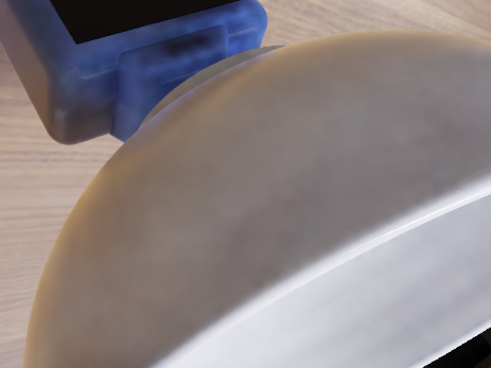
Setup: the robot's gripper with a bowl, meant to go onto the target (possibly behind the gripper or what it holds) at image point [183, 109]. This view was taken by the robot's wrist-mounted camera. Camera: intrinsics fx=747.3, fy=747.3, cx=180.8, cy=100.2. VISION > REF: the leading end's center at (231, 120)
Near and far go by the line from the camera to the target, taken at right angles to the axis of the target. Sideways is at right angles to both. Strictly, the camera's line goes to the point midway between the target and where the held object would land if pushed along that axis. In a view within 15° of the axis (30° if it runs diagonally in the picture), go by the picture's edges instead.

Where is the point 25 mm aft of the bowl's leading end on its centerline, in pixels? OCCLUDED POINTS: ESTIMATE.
(276, 200)

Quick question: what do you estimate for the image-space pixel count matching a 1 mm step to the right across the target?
3.8

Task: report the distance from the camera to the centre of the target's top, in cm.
19.7 cm

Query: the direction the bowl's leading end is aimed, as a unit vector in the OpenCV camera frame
[-0.40, -0.76, 0.52]

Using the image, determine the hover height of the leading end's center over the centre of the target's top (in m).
0.0105

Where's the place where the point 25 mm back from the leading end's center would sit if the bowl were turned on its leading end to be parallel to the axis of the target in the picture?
(284, 195)

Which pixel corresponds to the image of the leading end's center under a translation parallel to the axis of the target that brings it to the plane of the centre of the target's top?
(210, 91)

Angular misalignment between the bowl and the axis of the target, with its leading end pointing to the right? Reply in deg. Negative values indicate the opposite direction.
5

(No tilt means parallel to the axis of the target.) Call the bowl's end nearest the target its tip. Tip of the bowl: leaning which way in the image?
Right

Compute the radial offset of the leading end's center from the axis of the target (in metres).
0.0085
